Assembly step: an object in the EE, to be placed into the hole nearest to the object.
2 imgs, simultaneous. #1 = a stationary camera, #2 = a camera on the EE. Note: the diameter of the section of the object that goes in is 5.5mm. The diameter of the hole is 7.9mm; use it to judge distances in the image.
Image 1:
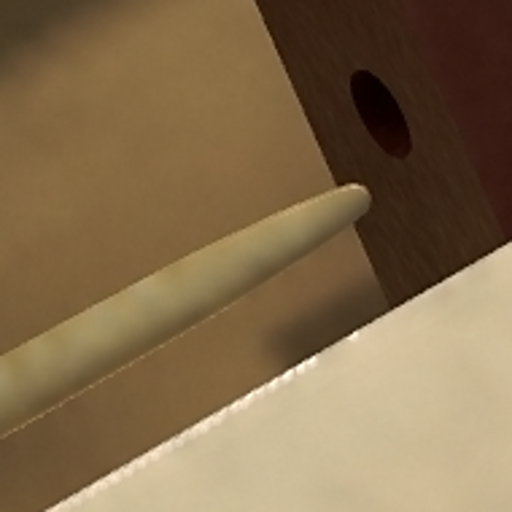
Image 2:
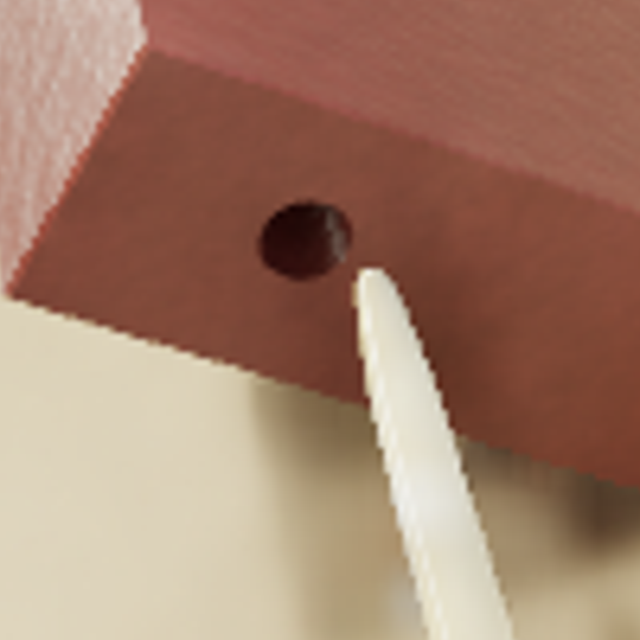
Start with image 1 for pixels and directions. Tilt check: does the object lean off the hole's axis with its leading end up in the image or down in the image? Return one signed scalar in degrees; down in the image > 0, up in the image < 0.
0
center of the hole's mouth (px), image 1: (380, 114)
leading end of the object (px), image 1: (366, 193)
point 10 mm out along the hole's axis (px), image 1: (278, 172)
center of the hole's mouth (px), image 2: (305, 240)
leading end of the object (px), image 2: (370, 276)
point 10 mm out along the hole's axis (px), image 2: (324, 313)
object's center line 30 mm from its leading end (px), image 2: (437, 514)
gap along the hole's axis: 4 mm
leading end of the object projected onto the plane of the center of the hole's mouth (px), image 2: (361, 244)
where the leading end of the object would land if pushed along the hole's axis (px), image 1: (411, 167)
